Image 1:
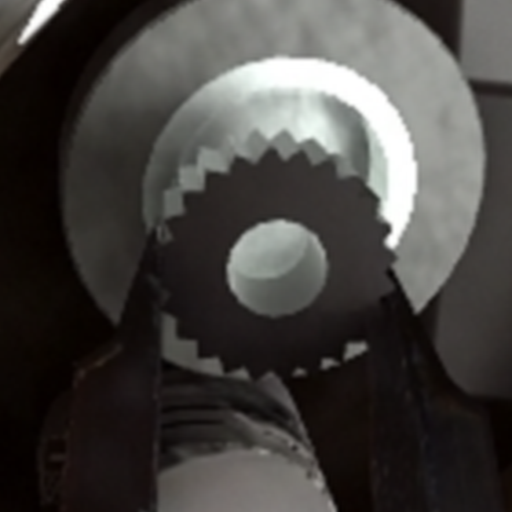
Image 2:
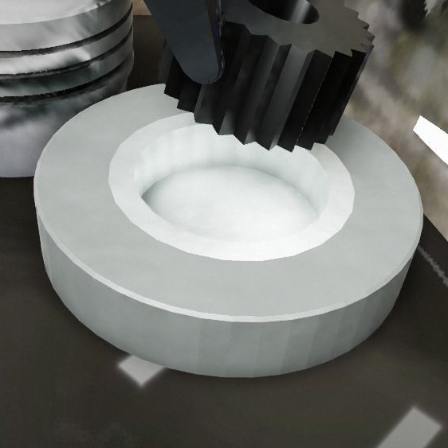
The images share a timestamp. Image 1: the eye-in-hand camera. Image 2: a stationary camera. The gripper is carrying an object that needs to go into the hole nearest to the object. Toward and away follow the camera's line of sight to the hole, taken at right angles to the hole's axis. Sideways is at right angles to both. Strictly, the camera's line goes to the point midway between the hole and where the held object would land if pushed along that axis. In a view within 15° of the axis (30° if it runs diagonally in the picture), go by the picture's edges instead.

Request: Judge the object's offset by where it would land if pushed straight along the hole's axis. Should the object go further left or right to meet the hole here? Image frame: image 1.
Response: right
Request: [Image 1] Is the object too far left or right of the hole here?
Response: left
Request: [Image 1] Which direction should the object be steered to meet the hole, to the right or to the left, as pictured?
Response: It should be steered to the right.
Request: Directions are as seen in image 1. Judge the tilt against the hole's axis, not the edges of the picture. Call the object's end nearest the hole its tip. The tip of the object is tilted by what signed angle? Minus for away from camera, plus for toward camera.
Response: -12°
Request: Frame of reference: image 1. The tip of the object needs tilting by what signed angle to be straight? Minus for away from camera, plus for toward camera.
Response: +12°
